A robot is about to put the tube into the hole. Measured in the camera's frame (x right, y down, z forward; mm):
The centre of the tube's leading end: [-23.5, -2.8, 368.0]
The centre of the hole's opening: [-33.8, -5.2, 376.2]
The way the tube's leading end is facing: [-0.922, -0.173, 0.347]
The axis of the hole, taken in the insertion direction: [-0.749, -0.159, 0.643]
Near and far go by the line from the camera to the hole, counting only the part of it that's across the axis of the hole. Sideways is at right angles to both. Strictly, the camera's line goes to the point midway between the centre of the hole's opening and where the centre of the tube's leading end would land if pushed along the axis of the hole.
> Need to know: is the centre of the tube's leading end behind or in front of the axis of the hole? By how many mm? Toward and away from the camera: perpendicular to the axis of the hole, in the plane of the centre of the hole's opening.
0.6 mm behind
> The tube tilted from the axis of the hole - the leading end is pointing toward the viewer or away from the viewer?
toward
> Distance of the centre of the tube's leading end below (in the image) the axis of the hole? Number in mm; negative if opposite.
0.2
